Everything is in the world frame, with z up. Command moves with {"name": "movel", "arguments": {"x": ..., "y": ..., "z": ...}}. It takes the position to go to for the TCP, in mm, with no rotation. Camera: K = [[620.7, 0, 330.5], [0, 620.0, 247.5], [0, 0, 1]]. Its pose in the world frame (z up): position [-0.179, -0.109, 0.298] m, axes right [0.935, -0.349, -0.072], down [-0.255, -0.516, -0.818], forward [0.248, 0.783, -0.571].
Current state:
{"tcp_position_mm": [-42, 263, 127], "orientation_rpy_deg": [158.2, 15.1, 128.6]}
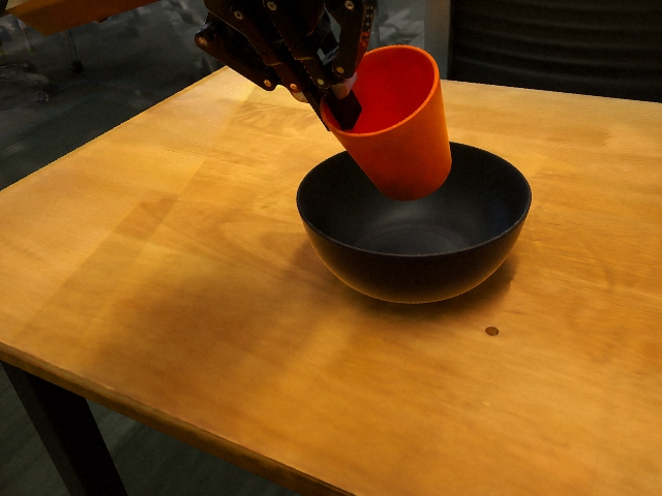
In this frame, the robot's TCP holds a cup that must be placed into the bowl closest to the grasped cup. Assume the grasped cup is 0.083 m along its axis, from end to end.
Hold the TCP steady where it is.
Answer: {"name": "movel", "arguments": {"x": -42, "y": 263, "z": 127}}
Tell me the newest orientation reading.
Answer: [158.2, 15.1, 128.6]
